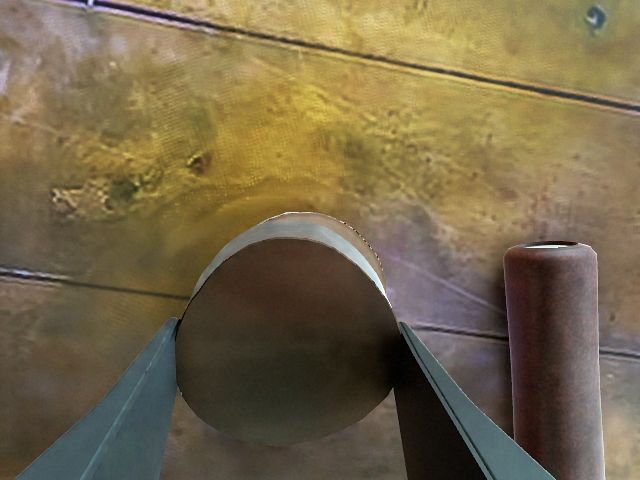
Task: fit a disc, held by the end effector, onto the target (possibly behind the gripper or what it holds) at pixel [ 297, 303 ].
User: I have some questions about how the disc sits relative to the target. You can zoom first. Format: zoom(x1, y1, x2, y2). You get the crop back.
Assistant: zoom(40, 90, 430, 480)
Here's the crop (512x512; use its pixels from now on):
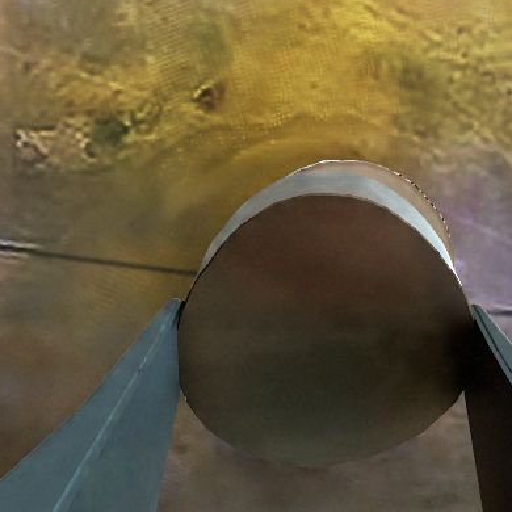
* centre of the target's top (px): [338, 280]
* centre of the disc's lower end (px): [324, 301]
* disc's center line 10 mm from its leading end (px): [324, 323]
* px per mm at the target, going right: 3.6
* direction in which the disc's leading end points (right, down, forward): [-0.07, -0.33, 0.94]

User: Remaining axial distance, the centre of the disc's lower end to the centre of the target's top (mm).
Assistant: Can't tell exactly from nearly end-on: about 19 to 36 mm. A look from the side would help.
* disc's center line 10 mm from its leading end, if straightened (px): [325, 313]
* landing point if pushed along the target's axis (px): [323, 280]

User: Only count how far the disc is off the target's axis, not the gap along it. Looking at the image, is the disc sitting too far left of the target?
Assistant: Yes

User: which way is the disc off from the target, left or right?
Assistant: left

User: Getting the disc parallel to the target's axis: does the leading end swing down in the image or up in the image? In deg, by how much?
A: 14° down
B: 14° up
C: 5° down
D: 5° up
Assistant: A
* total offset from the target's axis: 4.4 mm
